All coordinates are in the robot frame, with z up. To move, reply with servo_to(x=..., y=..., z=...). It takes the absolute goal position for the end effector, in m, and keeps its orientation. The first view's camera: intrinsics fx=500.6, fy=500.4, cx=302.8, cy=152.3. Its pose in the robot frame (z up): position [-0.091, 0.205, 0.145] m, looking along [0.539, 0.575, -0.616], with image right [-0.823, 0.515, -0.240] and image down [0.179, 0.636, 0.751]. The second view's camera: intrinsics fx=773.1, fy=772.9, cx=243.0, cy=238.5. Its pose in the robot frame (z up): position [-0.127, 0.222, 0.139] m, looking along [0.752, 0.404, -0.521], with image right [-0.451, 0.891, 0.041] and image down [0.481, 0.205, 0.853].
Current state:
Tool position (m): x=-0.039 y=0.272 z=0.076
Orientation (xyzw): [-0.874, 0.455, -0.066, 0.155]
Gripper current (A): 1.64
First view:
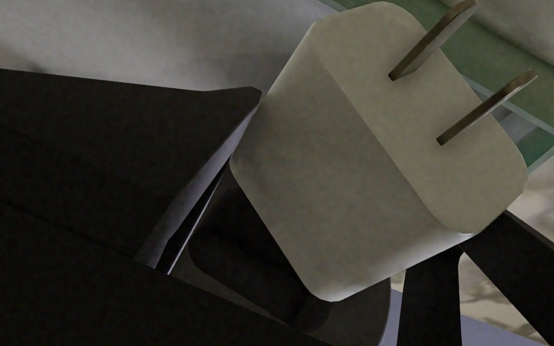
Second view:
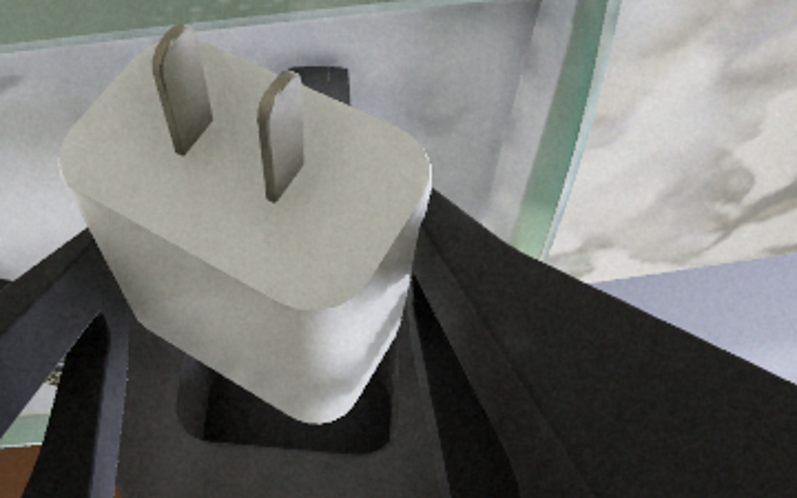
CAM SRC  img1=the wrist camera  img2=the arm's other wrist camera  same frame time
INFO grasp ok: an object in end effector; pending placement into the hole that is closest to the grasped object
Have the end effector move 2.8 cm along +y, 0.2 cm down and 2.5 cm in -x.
servo_to(x=-0.064, y=0.300, z=0.074)
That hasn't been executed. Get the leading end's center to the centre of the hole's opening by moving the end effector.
servo_to(x=-0.015, y=0.290, z=0.077)
